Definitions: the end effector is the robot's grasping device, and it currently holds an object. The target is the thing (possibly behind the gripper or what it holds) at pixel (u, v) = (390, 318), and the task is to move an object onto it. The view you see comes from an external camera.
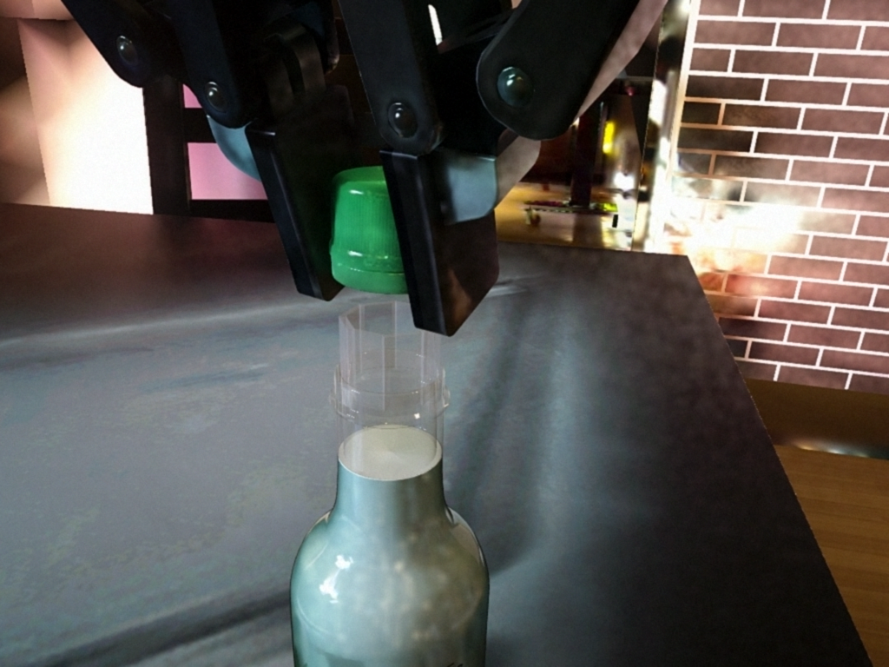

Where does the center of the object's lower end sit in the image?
[395, 274]
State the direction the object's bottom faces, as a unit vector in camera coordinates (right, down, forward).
[-0.04, 0.92, 0.38]
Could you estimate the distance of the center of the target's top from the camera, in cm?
14.2 cm
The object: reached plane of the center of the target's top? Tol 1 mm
no
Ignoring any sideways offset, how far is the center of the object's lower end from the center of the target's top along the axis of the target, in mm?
8.8 mm
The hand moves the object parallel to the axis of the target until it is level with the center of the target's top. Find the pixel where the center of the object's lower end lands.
[395, 315]
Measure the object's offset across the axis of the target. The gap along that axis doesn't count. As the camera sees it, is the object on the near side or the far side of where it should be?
the far side
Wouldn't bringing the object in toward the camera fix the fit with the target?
Yes
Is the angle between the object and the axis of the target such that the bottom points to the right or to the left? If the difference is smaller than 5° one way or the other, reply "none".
none
